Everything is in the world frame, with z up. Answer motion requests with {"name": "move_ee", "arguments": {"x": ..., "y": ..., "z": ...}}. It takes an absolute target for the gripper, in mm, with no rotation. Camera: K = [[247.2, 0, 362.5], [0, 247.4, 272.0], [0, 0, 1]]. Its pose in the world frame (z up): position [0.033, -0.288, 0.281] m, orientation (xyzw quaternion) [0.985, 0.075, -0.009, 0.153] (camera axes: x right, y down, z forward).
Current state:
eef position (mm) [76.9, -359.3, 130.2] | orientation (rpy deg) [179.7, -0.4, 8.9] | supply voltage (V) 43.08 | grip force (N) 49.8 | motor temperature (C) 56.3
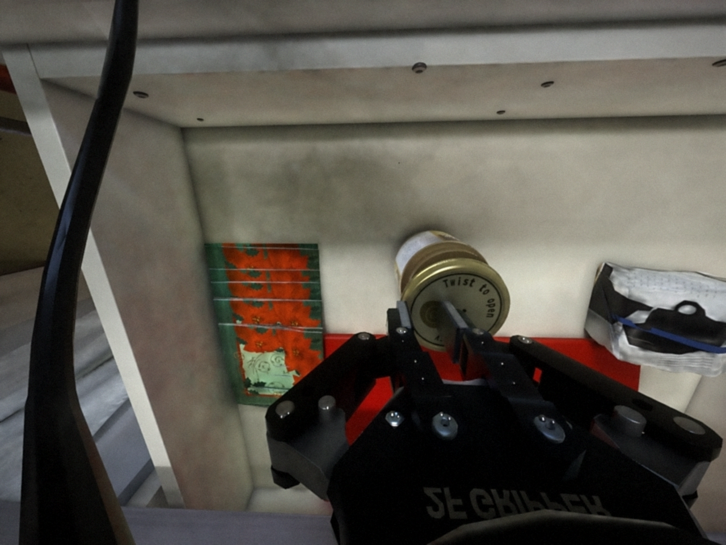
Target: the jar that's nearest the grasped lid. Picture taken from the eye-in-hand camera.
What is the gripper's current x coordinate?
76.9 mm

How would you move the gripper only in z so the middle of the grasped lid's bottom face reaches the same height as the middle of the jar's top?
{"name": "move_ee", "arguments": {"x": 76.9, "y": -359.3, "z": 116.7}}

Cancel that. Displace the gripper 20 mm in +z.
{"name": "move_ee", "arguments": {"x": 76.9, "y": -359.3, "z": 150.2}}

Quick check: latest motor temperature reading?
56.3 C
